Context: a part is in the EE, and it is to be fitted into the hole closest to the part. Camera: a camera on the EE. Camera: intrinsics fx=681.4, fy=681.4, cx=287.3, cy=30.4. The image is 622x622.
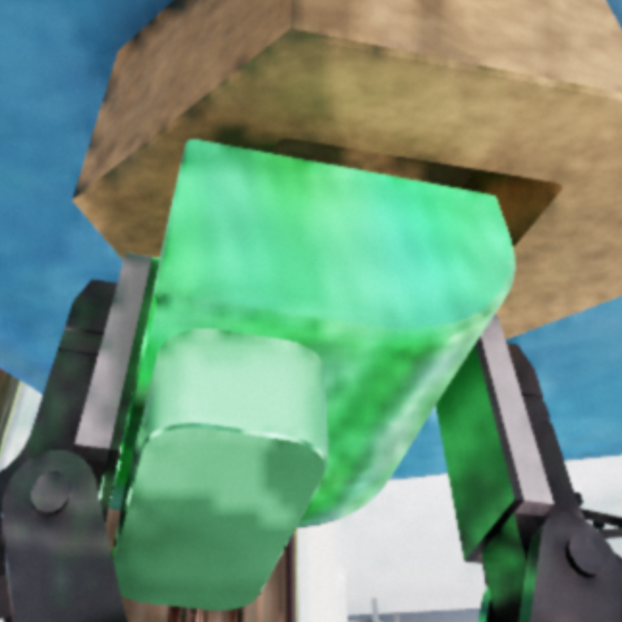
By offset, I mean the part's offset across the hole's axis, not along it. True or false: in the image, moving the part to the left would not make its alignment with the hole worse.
False

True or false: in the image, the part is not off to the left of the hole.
False

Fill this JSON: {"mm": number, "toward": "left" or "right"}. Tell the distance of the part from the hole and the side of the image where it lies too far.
{"mm": 16.5, "toward": "left"}

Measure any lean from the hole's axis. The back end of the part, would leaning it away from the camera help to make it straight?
Yes

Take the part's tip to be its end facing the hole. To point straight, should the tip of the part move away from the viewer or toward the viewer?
toward

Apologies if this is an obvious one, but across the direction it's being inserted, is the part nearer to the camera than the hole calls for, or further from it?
nearer

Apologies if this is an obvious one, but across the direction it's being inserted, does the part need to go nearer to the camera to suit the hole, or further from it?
further
